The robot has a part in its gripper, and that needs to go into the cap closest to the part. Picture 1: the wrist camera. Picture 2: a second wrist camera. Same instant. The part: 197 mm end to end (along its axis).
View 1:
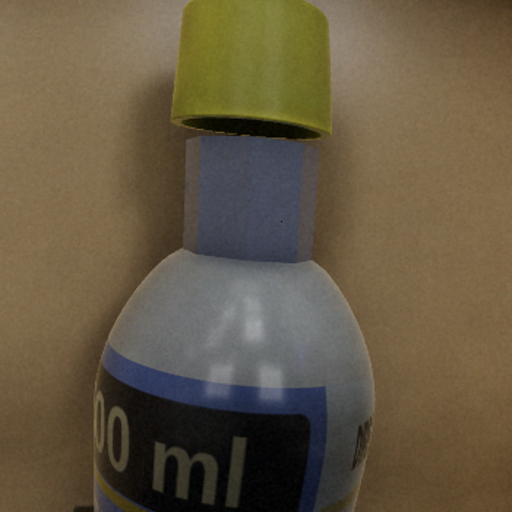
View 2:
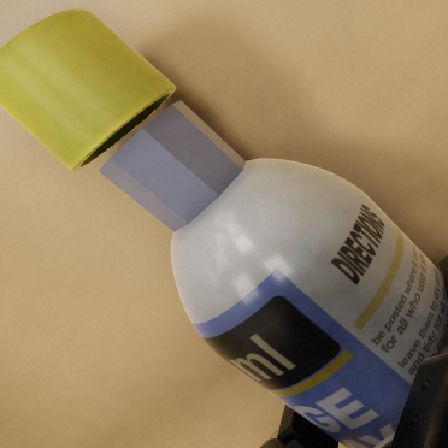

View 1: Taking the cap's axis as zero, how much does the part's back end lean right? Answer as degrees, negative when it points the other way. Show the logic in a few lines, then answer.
Leading end at x=252, y=143
50 mm back along its center line: x=238, y=364
If it were straight, that would be at x=233, y=363
The difference has a component of 5.2 px right
At about 4.33 px/mm, that's 5.2 / 4.33 = 1.2 mm
Its back end leans asin(1.2 / 50) = 1° that way, so its leading end points left
=> 1

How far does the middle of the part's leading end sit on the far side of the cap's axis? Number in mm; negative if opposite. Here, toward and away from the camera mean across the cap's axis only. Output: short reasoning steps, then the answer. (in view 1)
View 1: leading end at x=252, y=143, cap at x=251, y=128
View 2: leading end at x=141, y=134, cap at x=127, y=128
Let g be the gap along the axis, d the offset away from view 1's camera, and s the offset to the right in view 1
s ≈ 0.5 mm
In view 1 it looks 3.2 mm out along the axis: 0.99 g + 0.12 d = 3.2
In view 2 it looks -1.4 mm across the axis (down is positive): -0.64 d - 0.77 s = -1.4
Solving: g = 3.0 mm, d = 1.6 mm
=> 1.6

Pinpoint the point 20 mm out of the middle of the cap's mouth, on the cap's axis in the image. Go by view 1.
x=244, y=219

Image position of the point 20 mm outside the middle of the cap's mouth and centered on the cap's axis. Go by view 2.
x=186, y=182

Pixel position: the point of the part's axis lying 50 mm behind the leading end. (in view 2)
x=275, y=251

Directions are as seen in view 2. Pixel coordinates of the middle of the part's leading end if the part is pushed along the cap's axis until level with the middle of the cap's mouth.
x=131, y=125

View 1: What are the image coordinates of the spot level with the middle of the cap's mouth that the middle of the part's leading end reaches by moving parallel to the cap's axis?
x=253, y=129

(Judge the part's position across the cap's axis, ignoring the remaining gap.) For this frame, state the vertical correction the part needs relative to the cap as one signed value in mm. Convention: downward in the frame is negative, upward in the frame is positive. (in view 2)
-1.4 mm
